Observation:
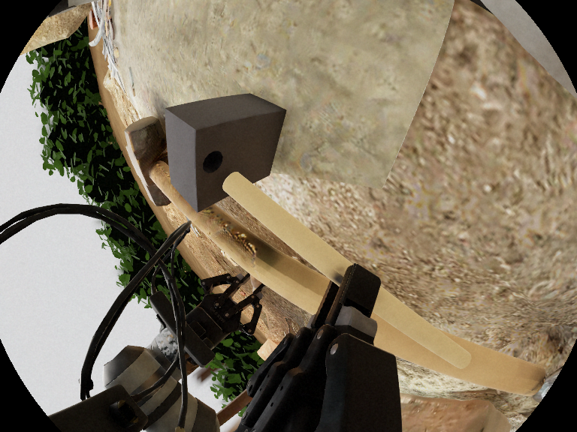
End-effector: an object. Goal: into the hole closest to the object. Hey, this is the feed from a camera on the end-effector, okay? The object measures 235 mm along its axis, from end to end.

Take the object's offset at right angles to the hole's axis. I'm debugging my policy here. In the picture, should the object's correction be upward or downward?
Upward

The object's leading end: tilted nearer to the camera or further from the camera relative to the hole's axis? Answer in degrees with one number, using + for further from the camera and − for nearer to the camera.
-13

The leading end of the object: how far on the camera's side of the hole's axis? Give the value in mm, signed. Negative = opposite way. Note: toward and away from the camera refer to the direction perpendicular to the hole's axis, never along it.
-6.8

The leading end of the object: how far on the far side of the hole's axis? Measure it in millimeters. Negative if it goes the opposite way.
6.8
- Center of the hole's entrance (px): (213, 162)
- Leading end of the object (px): (229, 179)
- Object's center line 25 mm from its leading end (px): (260, 204)
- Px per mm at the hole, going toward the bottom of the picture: 1.6
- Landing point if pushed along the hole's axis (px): (216, 169)
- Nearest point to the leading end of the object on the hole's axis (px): (226, 172)
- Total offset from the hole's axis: 7.1 mm
